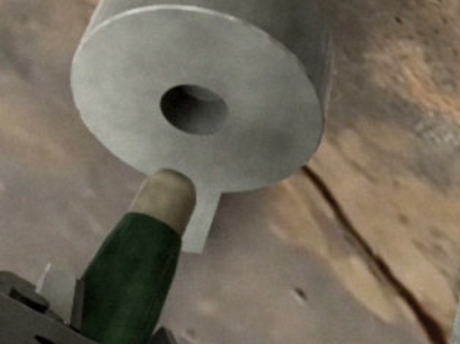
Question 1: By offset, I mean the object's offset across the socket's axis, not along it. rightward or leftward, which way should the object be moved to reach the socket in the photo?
leftward
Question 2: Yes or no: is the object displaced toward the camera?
Yes
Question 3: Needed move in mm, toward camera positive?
-9.1 mm
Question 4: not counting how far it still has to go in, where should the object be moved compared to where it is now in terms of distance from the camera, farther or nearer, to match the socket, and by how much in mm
farther, 9.1 mm
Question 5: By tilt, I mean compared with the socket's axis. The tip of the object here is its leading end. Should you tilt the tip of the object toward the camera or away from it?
away
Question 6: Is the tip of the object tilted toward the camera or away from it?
toward
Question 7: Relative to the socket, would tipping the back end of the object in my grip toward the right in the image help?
Yes
